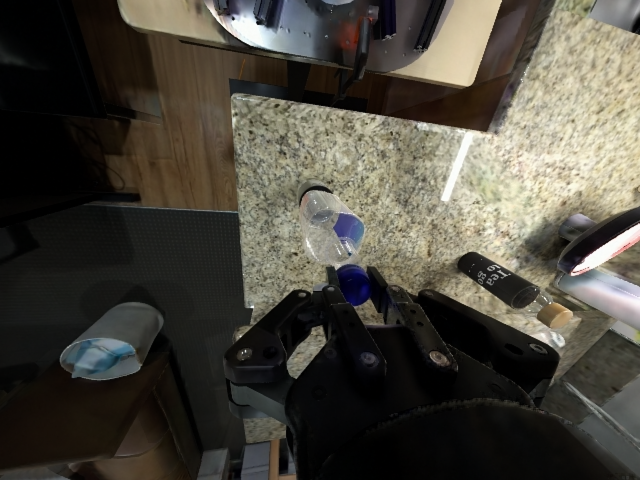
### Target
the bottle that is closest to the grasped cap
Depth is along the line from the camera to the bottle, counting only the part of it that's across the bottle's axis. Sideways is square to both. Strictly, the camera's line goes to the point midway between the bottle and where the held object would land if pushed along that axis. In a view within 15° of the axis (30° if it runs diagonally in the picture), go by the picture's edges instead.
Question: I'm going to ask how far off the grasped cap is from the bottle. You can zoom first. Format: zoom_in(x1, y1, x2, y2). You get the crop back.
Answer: zoom_in(300, 230, 400, 330)
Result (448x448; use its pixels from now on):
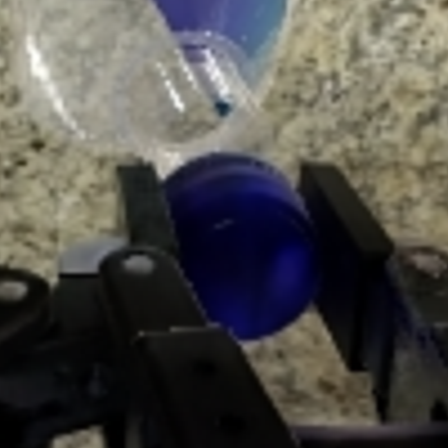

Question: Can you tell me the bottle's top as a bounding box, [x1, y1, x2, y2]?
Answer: [146, 93, 273, 204]

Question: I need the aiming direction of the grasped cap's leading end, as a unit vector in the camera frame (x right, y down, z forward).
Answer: [-0.04, -0.31, 0.95]

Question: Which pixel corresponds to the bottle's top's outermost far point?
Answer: (233, 197)

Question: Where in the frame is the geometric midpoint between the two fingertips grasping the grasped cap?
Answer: (220, 209)

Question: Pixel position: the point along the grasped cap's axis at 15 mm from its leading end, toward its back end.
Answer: (238, 264)

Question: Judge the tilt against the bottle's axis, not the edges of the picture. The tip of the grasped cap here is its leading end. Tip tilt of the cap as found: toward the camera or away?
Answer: As found, the tip is tilted 9° away from the camera.

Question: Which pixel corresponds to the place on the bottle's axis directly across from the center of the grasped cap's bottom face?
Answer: (219, 167)

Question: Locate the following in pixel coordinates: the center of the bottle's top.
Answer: (210, 150)

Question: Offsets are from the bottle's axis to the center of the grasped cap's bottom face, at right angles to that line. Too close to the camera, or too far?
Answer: Too far.

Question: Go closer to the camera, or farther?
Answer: Closer.

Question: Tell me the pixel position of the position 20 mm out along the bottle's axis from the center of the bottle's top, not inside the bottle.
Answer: (241, 212)

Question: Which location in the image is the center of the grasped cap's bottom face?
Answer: (223, 222)

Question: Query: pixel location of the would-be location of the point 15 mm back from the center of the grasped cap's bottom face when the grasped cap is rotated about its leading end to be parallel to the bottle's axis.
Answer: (247, 272)

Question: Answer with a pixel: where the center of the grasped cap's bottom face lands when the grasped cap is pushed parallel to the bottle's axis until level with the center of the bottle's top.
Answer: (214, 204)

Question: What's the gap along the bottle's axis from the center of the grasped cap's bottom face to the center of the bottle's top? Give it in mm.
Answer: 5.8 mm
